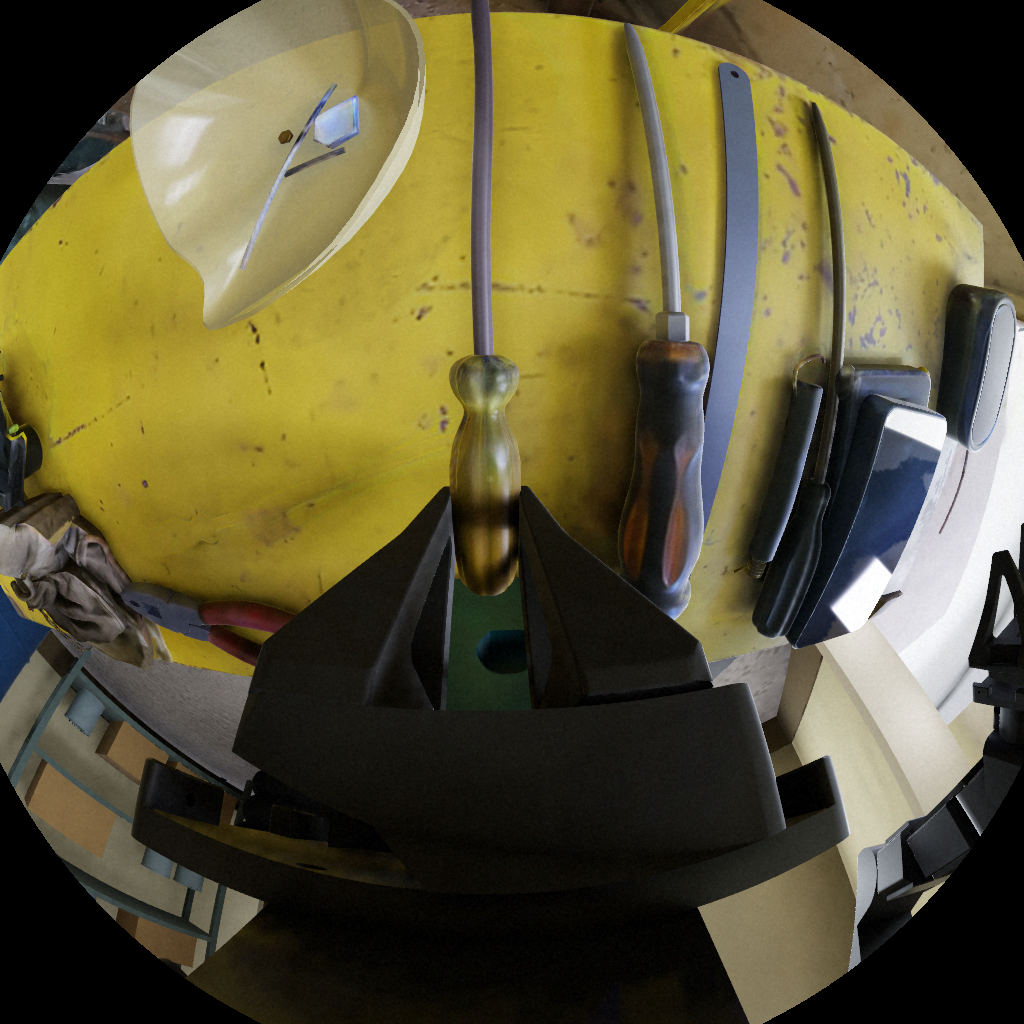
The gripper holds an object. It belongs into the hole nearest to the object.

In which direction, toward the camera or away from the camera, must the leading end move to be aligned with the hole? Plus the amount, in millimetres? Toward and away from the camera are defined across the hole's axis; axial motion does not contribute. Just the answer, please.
3 mm toward

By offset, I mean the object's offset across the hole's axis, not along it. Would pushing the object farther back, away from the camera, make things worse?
Yes
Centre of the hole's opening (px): (507, 649)

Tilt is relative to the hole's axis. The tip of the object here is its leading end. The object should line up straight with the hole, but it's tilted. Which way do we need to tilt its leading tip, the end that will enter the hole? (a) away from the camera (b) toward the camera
a

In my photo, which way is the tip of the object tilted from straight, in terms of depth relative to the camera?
Toward the camera
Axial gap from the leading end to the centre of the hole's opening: 29 mm
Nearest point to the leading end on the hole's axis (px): (505, 591)

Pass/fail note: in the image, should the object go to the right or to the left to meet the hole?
To the right

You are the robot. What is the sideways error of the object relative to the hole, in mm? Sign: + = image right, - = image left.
-6 mm
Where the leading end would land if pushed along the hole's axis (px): (492, 644)
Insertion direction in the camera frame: [0.01, 0.86, 0.50]
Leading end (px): (488, 586)

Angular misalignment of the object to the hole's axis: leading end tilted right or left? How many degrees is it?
0.4° left
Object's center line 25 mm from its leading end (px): (485, 518)
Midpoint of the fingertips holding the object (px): (486, 502)
